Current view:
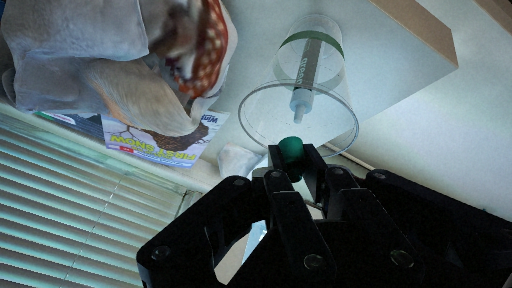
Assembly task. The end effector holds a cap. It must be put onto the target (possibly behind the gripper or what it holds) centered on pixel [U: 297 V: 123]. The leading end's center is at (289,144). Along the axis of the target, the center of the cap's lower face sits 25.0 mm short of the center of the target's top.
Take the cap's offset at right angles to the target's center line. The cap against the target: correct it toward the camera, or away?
away

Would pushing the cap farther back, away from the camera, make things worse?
No

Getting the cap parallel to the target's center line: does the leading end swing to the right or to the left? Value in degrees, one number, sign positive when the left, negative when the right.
-15.2

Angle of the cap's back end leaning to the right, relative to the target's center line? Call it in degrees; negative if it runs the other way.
15.2

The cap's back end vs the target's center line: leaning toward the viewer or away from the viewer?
toward
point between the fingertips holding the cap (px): (289,157)
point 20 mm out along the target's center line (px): (292,145)
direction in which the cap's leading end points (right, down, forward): [-0.01, -0.78, 0.62]
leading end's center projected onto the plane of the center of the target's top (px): (296,115)
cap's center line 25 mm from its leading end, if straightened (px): (282,176)
